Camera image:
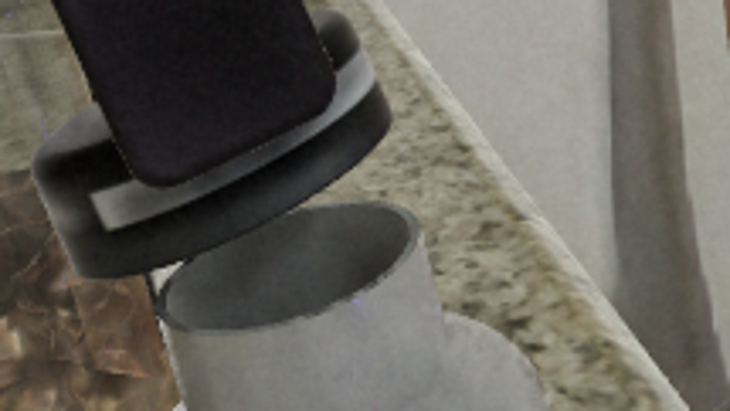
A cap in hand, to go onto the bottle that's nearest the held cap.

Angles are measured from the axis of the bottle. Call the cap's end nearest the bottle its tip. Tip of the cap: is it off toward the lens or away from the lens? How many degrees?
Toward the lens, 6°
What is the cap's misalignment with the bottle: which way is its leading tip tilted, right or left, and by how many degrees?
Right, 8 degrees
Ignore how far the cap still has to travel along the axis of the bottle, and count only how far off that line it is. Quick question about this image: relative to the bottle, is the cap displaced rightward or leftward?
It's displaced leftward.
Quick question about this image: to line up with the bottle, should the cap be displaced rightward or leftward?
It should be displaced rightward.
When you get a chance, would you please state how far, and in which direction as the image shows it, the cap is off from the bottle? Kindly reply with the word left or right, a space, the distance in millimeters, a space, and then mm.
left 3.4 mm
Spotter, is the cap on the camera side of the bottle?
No
